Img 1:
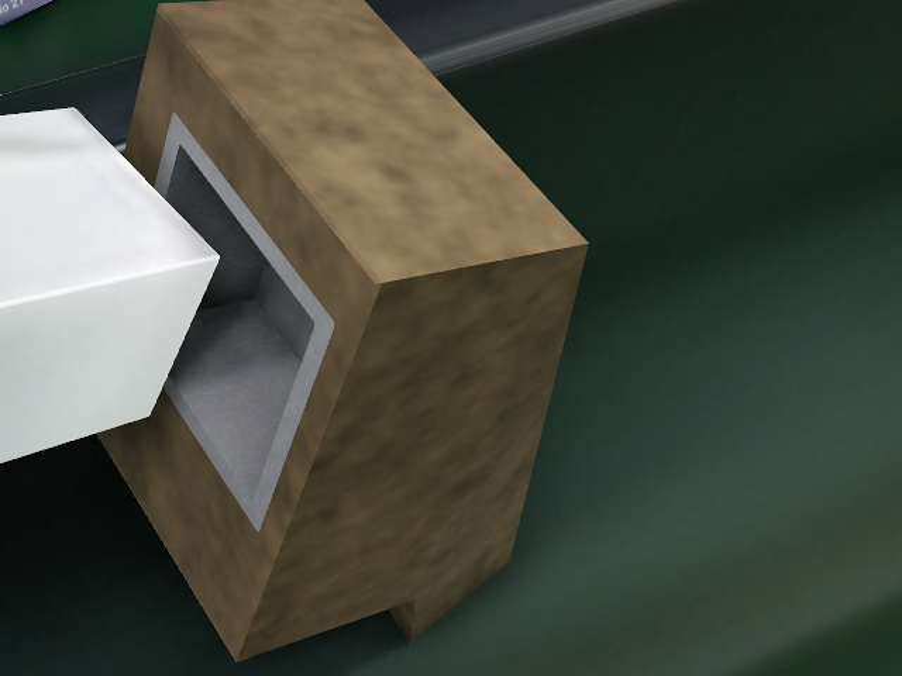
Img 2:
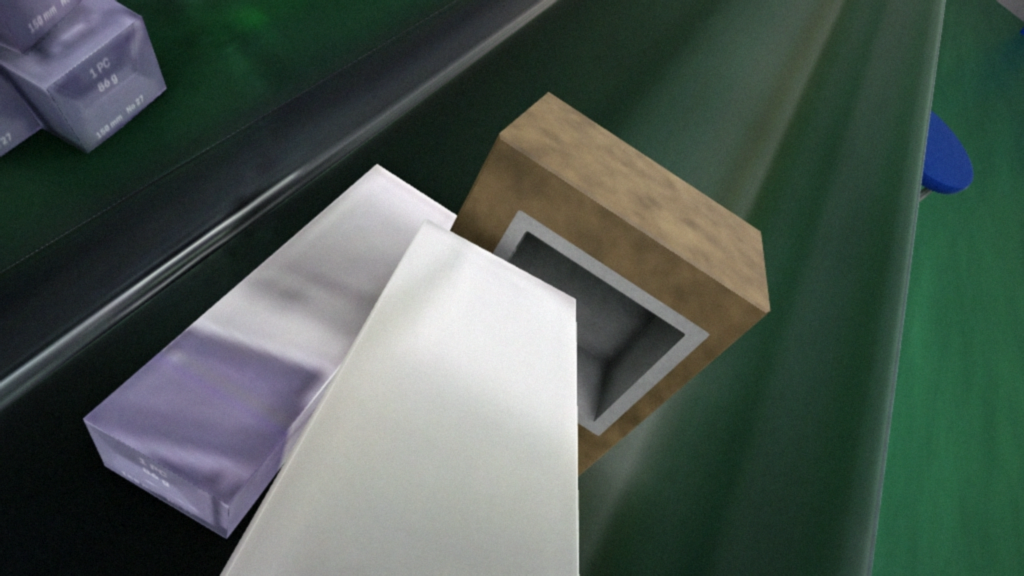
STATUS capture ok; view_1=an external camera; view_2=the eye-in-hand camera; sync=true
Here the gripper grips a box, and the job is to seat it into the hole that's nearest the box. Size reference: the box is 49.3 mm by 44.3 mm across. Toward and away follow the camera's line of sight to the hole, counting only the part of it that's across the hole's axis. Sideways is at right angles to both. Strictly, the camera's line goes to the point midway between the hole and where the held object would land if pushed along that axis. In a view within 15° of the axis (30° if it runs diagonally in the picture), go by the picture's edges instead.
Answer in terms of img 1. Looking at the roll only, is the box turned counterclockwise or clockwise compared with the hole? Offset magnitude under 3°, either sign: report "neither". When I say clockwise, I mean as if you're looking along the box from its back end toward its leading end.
neither
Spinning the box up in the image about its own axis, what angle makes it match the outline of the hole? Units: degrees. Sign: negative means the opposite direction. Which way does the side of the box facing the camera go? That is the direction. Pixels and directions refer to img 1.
+1
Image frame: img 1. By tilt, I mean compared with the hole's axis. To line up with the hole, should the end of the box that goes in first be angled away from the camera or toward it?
toward
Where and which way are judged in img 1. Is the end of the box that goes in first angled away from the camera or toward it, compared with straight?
away
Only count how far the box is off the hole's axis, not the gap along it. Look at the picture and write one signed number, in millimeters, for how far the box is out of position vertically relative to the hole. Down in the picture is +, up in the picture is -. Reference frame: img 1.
-15.6 mm
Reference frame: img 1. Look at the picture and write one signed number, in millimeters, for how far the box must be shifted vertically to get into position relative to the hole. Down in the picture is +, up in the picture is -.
+15.6 mm
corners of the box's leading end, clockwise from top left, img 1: [73, 106], [220, 256], [148, 417], [15, 269]
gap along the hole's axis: 8.2 mm
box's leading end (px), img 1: [111, 263]
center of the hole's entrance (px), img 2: [563, 335]
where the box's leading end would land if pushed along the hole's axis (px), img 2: [478, 299]
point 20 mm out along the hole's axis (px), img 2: [545, 377]
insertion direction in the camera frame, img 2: [0.32, -0.52, 0.80]
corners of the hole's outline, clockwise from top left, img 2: [526, 230], [686, 334], [593, 422], [459, 335]
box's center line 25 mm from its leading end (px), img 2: [452, 367]
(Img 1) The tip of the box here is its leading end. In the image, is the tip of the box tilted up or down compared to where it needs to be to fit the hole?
up
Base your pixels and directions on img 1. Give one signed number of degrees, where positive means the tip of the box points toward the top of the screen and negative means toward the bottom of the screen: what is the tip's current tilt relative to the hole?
3
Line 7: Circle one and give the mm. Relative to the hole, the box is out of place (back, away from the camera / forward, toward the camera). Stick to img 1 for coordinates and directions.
Back, away from the camera, 24.3 mm
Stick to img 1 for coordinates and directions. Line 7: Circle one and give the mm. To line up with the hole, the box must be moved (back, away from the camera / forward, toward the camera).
Forward, toward the camera, 24.3 mm
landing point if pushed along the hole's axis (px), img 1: [147, 257]
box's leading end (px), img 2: [468, 314]
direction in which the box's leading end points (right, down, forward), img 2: [0.10, -0.52, 0.85]
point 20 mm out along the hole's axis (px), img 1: [124, 340]
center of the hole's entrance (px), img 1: [216, 323]
